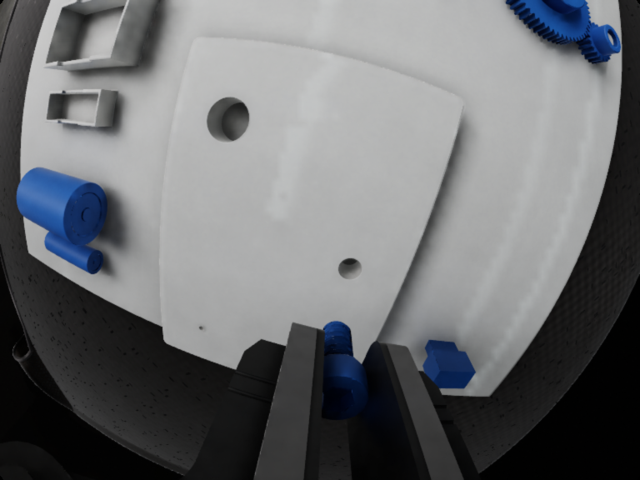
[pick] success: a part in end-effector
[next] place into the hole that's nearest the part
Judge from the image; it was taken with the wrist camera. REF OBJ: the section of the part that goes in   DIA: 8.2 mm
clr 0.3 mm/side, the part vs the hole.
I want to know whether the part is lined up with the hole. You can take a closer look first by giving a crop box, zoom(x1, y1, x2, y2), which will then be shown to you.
zoom(160, 180, 420, 440)
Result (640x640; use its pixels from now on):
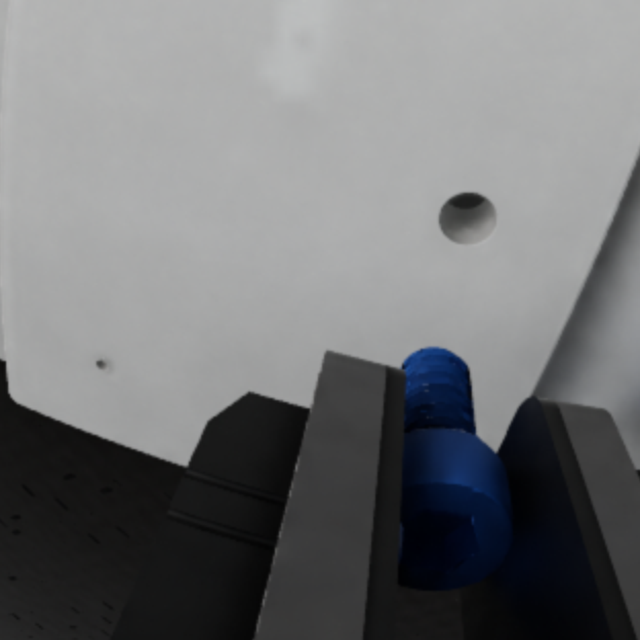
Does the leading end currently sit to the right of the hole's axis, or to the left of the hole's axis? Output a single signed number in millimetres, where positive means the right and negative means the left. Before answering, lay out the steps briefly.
Leading end at (434, 376), hole at (468, 219)
Gap along the axis ≈ 33.7 mm
Pushed straight in, it lands at (437, 243)
Its miss has a component of 31.5 px to the left
Scale that way ≈ 6.31 px/mm
Offset = 31.5 / 6.31 = 5.0 mm
Answer: -5.0
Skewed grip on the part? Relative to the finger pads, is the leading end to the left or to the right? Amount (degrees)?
3° right
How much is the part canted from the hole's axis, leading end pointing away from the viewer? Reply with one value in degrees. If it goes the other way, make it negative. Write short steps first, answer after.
If it were straight, the part would be seen about 39° from end-on
It's seen about 29° from end-on
Its tail end leans 39 - 29 = 10° toward the viewer, so its leading end points away from the viewer
Answer: 10
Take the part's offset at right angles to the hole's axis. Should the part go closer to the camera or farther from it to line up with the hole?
Closer
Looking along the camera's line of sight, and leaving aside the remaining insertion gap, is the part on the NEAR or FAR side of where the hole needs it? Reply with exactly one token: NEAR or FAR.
FAR
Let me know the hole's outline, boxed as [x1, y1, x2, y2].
[439, 193, 496, 245]
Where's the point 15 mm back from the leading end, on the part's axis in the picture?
(435, 450)
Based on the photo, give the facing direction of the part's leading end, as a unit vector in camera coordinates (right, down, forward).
[0.05, -0.17, 0.98]
